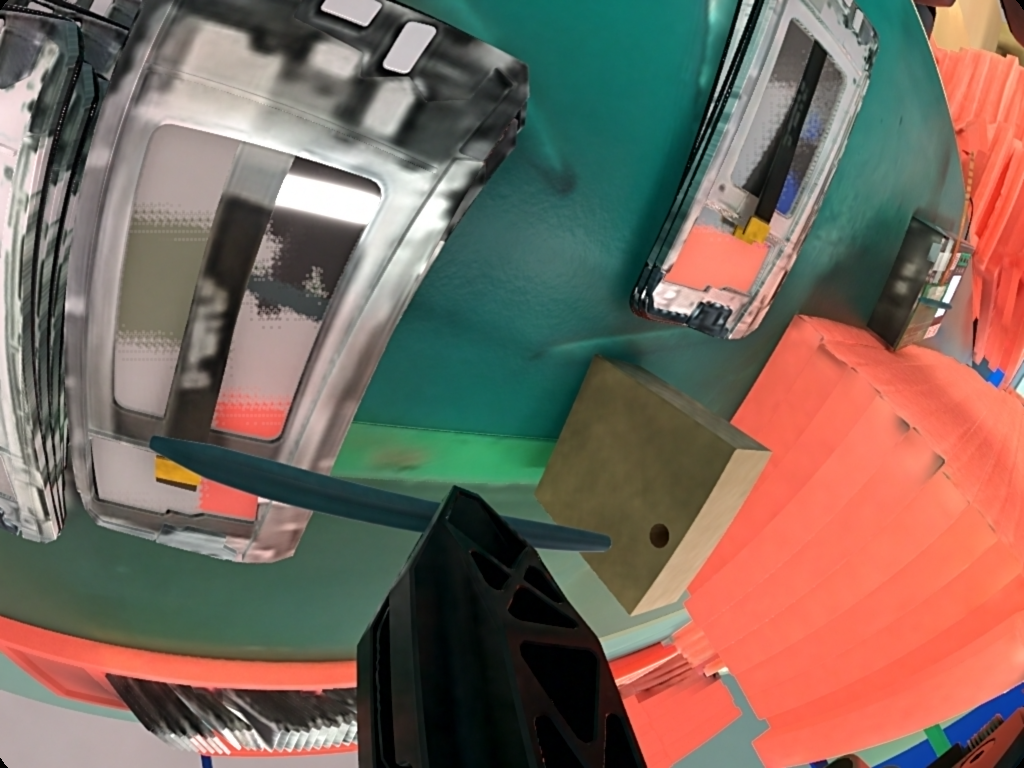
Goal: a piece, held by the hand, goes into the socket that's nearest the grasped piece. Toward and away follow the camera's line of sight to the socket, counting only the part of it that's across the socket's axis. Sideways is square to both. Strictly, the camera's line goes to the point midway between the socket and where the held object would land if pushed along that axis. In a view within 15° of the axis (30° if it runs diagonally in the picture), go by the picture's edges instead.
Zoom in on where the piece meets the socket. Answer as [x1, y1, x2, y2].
[510, 460, 700, 650]
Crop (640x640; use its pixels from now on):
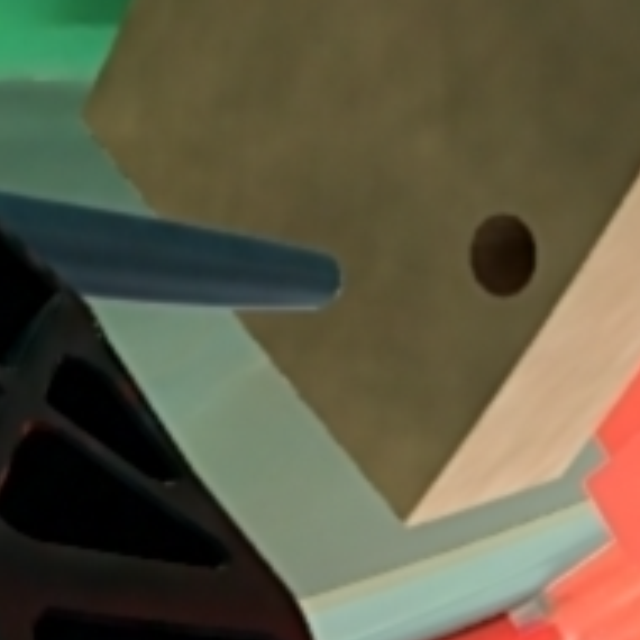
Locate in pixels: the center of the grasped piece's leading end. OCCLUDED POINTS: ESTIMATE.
(323, 280)
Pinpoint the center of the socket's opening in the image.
(502, 255)
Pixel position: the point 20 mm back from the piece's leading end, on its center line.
(172, 264)
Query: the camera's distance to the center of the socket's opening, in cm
14.9 cm
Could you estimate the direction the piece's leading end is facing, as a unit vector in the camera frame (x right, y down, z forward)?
[0.73, 0.33, 0.60]
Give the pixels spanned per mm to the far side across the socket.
8.0
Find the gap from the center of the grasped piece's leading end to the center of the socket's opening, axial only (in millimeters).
25
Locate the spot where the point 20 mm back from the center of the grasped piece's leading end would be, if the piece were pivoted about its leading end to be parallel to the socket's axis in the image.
(142, 301)
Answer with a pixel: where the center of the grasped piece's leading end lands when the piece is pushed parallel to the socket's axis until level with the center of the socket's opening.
(501, 255)
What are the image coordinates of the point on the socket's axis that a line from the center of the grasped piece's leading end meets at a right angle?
(325, 280)
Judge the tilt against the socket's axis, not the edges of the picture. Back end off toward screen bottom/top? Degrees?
Toward screen top, 8°
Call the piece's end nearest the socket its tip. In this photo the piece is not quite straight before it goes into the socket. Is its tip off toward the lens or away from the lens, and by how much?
Away from the lens, 10°
